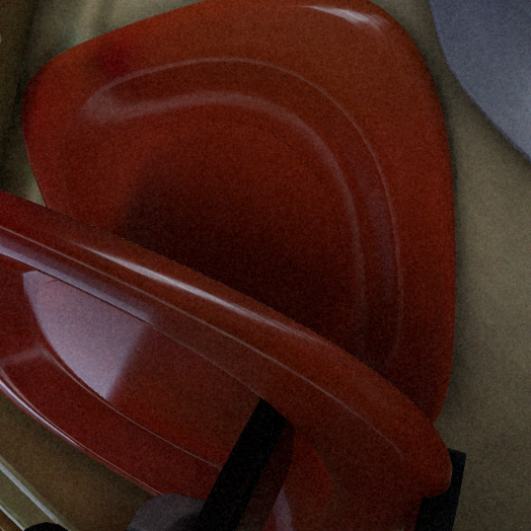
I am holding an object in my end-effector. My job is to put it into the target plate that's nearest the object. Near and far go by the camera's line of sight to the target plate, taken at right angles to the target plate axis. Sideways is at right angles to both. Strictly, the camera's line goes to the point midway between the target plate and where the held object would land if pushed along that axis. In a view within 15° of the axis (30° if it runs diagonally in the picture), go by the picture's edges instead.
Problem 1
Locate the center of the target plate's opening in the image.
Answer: [210, 253]
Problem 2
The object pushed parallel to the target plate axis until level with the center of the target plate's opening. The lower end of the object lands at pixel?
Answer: [232, 297]
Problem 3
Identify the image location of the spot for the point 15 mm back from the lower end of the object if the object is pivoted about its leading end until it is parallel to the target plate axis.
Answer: [117, 412]
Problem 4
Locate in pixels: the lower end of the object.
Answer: [150, 379]
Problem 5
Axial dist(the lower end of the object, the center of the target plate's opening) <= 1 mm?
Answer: No
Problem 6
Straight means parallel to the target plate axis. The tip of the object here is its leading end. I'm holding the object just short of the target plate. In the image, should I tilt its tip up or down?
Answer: Down
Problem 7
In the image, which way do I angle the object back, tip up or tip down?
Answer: Tip down
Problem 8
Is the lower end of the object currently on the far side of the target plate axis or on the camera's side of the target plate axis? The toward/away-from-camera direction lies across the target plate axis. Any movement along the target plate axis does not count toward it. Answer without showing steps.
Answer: Far side
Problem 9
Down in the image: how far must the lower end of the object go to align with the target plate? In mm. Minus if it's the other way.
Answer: -16
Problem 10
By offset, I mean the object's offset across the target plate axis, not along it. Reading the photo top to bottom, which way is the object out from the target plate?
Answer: Toward the bottom
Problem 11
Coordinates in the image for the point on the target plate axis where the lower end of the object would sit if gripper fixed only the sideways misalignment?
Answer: [120, 330]
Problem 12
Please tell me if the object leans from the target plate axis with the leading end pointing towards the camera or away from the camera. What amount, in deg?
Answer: Towards, 11 deg
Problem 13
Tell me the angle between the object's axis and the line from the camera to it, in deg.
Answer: 70 deg
